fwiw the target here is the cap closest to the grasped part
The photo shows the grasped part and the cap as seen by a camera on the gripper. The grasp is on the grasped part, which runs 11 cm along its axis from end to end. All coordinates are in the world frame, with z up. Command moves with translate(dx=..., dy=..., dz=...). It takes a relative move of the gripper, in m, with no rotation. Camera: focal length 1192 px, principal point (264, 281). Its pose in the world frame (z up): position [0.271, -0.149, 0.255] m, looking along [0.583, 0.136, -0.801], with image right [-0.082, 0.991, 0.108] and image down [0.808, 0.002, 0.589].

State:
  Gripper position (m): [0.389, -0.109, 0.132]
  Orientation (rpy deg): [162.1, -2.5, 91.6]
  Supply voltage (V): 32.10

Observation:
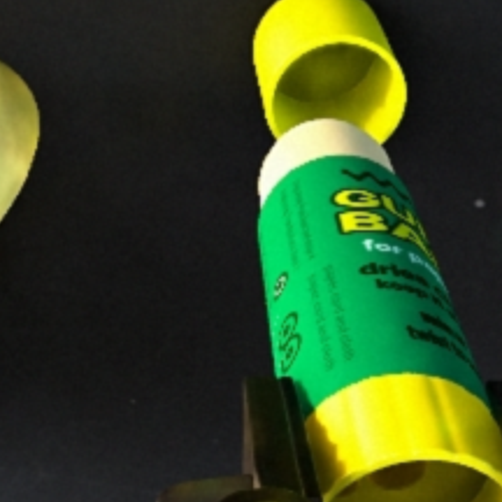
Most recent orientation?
[162.1, -2.5, 91.6]
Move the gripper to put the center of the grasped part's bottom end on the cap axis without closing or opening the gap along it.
translate(dx=-0.007, dy=0.005, dz=0.000)
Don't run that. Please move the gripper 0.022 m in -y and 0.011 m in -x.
translate(dx=-0.011, dy=-0.022, dz=0.000)
